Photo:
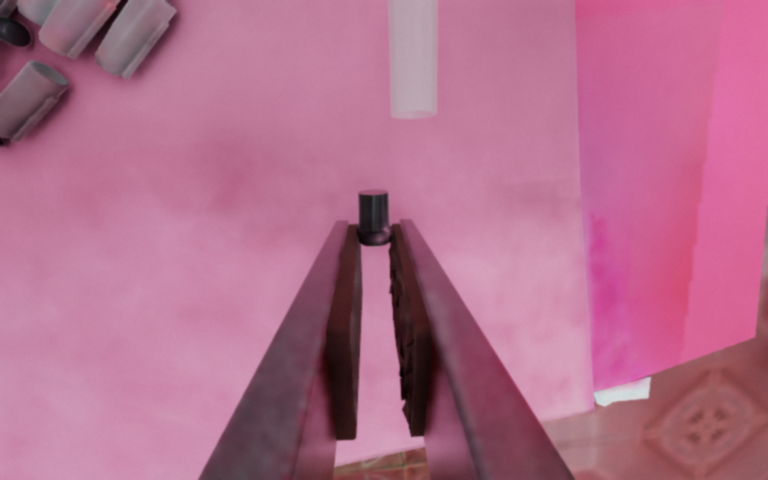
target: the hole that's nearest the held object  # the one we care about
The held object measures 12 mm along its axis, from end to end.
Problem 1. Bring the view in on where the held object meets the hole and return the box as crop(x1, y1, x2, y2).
crop(280, 80, 460, 260)
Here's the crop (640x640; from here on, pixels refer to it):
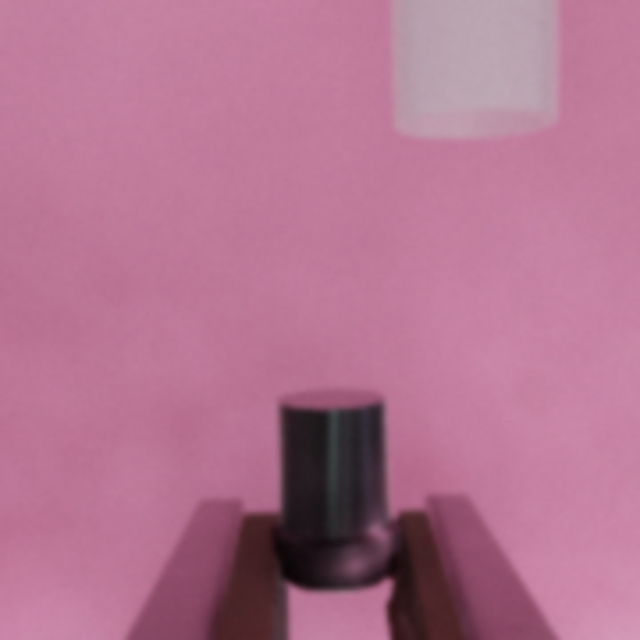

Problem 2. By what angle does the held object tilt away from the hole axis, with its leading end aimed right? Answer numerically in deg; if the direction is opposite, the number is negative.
+1

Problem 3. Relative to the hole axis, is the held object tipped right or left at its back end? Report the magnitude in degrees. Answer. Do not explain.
1 degree left

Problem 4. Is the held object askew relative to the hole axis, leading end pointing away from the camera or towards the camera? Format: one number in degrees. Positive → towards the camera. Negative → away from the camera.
+6

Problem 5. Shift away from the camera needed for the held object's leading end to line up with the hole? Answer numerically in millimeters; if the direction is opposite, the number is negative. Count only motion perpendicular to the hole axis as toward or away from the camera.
-1
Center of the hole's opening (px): (475, 123)
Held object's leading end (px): (331, 398)
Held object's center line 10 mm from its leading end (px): (336, 547)
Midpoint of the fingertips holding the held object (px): (336, 637)
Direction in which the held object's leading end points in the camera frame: [-0.02, -0.94, -0.34]
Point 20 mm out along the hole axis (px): (479, 462)
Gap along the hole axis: 16 mm
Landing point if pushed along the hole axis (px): (319, 134)
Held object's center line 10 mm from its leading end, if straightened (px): (338, 551)
